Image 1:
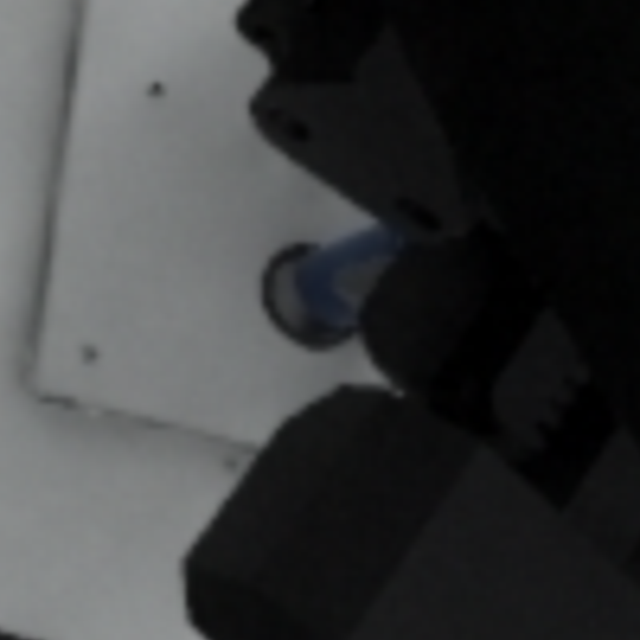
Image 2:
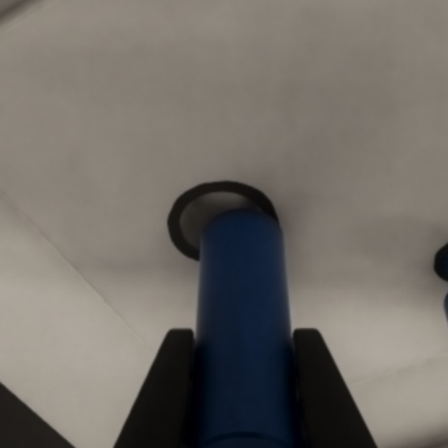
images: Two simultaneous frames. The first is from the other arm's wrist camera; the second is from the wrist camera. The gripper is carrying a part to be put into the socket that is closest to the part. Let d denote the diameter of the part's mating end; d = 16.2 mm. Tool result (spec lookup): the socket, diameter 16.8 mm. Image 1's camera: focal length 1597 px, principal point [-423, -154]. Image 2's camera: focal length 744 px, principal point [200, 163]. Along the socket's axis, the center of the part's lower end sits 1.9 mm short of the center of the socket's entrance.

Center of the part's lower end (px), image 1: [332, 287]
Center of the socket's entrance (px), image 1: [312, 296]
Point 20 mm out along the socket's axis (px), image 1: [351, 283]
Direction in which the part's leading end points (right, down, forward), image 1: [0.04, 0.41, 0.91]
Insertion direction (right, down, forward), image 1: [0.03, 0.40, 0.92]
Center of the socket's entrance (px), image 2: [222, 226]
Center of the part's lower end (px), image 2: [242, 238]
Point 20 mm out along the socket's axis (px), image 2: [220, 300]
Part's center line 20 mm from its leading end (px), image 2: [243, 313]
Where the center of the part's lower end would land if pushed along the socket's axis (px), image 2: [242, 232]
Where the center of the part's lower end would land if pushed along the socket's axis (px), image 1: [329, 288]

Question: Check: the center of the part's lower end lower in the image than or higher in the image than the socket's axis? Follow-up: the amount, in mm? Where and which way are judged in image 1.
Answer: 0.4 mm higher

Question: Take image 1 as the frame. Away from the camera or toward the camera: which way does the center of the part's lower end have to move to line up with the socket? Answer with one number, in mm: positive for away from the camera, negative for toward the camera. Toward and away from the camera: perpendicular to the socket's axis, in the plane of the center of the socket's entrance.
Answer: -4.1

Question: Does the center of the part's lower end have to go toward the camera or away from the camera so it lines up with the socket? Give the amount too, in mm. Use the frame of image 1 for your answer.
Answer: 4.1 mm toward

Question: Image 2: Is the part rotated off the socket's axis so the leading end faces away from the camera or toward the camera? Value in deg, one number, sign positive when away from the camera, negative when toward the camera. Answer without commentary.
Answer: 1

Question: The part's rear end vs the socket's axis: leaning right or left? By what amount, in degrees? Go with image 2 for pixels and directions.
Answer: 0 deg
